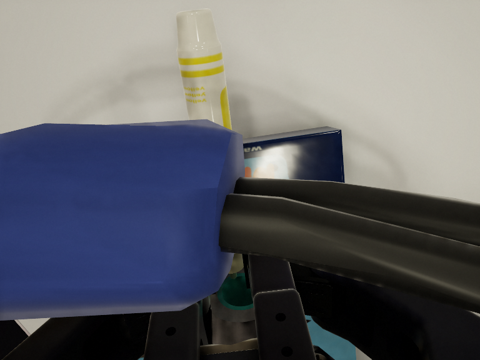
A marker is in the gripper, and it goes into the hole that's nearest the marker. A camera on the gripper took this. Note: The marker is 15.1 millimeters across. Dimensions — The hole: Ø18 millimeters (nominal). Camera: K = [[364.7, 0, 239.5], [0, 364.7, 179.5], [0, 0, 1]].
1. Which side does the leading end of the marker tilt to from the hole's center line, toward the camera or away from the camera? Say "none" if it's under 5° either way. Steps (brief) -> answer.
If it were straight, the marker would be seen about 47° from end-on
It's seen about 48° from end-on
Its back end leans 48 - 47 = 1° away from the camera, so its leading end points toward the camera
So: none
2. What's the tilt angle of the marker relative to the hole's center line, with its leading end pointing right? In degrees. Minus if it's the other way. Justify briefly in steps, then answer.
Leading end at (233, 278)
50 mm back along its center line: (219, 181)
If it were straight, that would be at (218, 182)
The difference has a component of 0.8 px right
At about 2.54 px/mm, that's 0.8 / 2.54 = 0.3 mm
Its back end leans asin(0.3 / 50) = 0° that way
So: 0
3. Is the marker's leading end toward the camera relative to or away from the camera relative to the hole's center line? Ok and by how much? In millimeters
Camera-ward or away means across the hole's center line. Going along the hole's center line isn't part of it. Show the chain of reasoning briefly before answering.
Leading end at (233, 278), hole at (242, 290)
Gap along the axis ≈ 0.1 mm
Pushed straight in, it lands at (233, 278)
Its miss has a component of 13.3 px away from the camera
Scale that way ≈ 1.6 px/mm
Offset = 13.3 / 1.6 = 8.3 mm
So: away, 8.3 mm
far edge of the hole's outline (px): (239, 276)
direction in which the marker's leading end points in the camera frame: [0.11, 0.88, 0.45]
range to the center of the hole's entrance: 16.7 cm
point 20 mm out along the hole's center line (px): (236, 254)
